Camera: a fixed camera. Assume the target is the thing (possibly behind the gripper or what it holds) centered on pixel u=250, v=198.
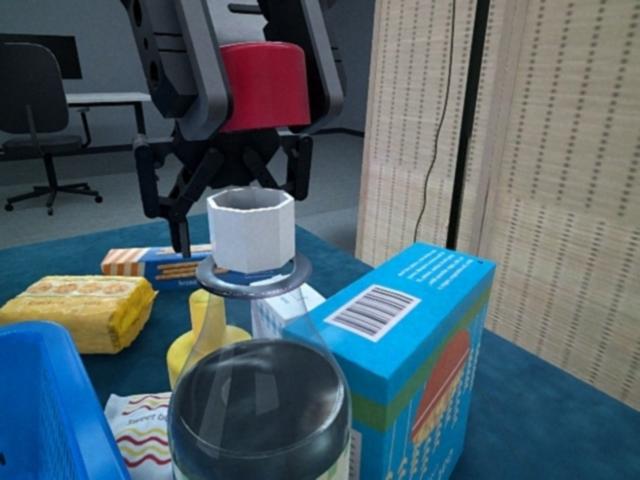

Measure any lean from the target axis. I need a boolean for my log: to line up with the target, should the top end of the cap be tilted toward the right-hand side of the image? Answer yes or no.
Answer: yes
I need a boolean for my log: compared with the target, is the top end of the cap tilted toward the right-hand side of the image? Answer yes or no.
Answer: no
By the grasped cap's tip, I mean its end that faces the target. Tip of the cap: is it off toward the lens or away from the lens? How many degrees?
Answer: Toward the lens, 8°
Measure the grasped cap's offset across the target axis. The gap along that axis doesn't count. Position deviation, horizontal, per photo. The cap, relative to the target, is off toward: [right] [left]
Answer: Right
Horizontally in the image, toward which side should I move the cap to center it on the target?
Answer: The left.
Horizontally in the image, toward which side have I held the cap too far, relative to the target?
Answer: The right.
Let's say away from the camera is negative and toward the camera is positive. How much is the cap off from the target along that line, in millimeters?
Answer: -13.0 mm
